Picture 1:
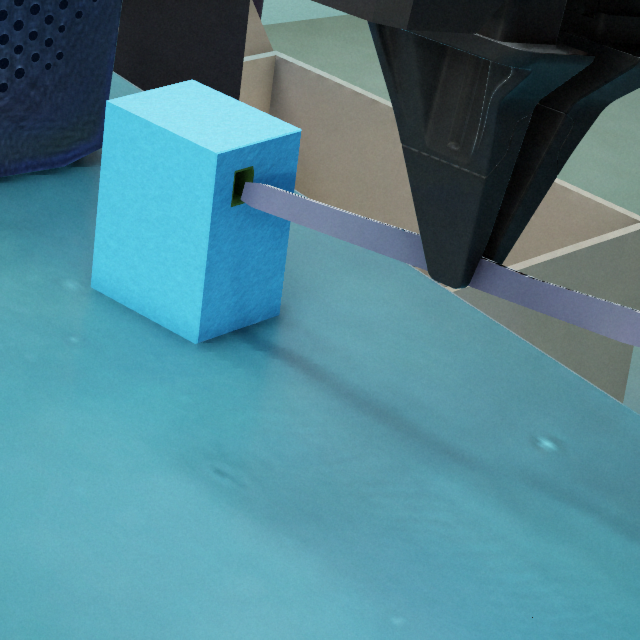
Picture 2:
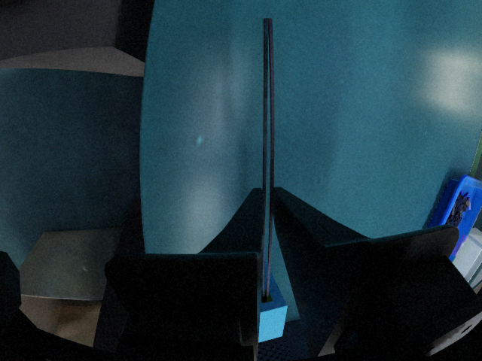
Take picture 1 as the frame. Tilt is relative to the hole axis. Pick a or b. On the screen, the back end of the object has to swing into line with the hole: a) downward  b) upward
a
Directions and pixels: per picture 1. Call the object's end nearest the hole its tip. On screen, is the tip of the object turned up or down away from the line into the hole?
down
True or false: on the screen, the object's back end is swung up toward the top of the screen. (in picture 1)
True
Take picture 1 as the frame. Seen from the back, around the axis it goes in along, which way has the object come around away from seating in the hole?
Clockwise
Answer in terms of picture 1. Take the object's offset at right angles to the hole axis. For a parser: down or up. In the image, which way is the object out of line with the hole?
down
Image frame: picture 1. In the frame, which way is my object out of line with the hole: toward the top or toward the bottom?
bottom
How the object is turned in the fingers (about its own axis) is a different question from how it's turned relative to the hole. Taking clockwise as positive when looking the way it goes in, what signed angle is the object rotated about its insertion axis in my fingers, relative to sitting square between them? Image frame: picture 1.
8°
